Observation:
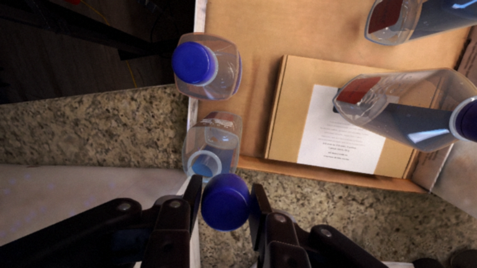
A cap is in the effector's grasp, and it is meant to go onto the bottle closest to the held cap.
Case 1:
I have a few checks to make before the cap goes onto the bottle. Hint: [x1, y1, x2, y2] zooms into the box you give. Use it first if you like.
[150, 90, 320, 260]
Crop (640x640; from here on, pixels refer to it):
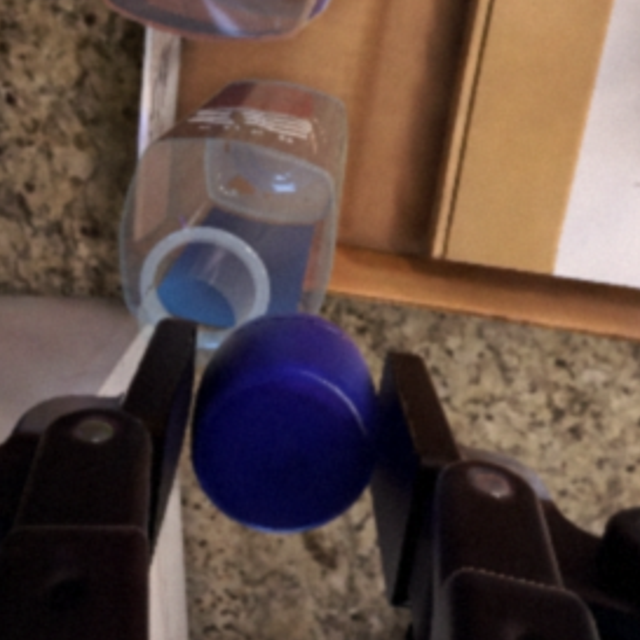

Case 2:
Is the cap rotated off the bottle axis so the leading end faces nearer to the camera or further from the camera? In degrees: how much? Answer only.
6 degrees further

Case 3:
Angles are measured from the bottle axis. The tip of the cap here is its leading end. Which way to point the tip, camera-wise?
Toward the camera.

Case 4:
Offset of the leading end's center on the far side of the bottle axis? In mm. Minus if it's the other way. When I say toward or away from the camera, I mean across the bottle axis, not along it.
-13.5
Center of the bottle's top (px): (186, 323)
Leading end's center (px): (288, 386)
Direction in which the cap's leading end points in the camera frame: [-0.03, -0.19, 0.98]
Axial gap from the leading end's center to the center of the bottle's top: 32.5 mm
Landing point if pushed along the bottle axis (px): (303, 307)
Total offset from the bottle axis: 27.4 mm
